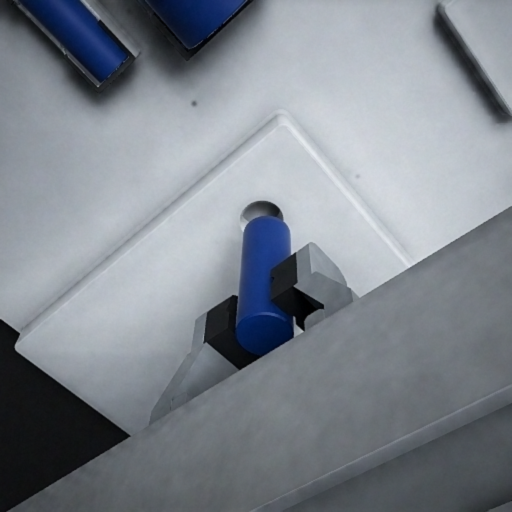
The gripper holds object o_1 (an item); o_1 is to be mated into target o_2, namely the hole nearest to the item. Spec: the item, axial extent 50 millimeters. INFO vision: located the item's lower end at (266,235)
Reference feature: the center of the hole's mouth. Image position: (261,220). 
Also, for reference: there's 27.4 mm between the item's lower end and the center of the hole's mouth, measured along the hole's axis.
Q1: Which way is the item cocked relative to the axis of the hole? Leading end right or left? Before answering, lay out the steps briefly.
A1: Leading end at (266,235)
30 mm back along its center line: (265,290)
If it were straight, that would be at (272,280)
The difference has a component of 7.8 px left
At about 3.32 px/mm, that's 7.8 / 3.32 = 2.3 mm
Its rear end leans asin(2.3 / 30) = 4° that way, so its leading end points right
=> right
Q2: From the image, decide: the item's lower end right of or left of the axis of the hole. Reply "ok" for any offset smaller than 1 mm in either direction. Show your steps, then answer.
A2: Leading end at (266,235), hole at (261,220)
Gap along the axis ≈ 27.4 mm
Pushed straight in, it lands at (263,202)
Its miss has a component of 3.5 px right
Scale that way ≈ 2.6 px/mm
Offset = 3.5 / 2.6 = 1.3 mm
=> right
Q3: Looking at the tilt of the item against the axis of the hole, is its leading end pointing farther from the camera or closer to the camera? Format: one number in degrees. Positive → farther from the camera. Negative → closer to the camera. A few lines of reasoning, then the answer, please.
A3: Leading end at (266,235)
30 mm back along its center line: (265,290)
If it were straight, that would be at (272,280)
The difference has a component of 9.3 px farther from the camera
At about 2.82 px/mm, that's 9.3 / 2.82 = 3.3 mm
Its rear end leans asin(3.3 / 30) = 6° that way, so its leading end points closer to the camera
=> -6
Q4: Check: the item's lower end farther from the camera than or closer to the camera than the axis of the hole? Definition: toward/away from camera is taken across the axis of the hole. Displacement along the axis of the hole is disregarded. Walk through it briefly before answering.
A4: Leading end at (266,235), hole at (261,220)
Gap along the axis ≈ 27.4 mm
Pushed straight in, it lands at (263,202)
Its miss has a component of 18.4 px closer to the camera
Scale that way ≈ 2.36 px/mm
Offset = 18.4 / 2.36 = 7.8 mm
=> closer
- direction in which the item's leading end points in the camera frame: [0.03, -0.59, 0.81]
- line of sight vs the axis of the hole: 26°
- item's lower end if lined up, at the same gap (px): (265,255)
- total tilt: 8°
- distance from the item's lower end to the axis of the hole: 7.9 mm
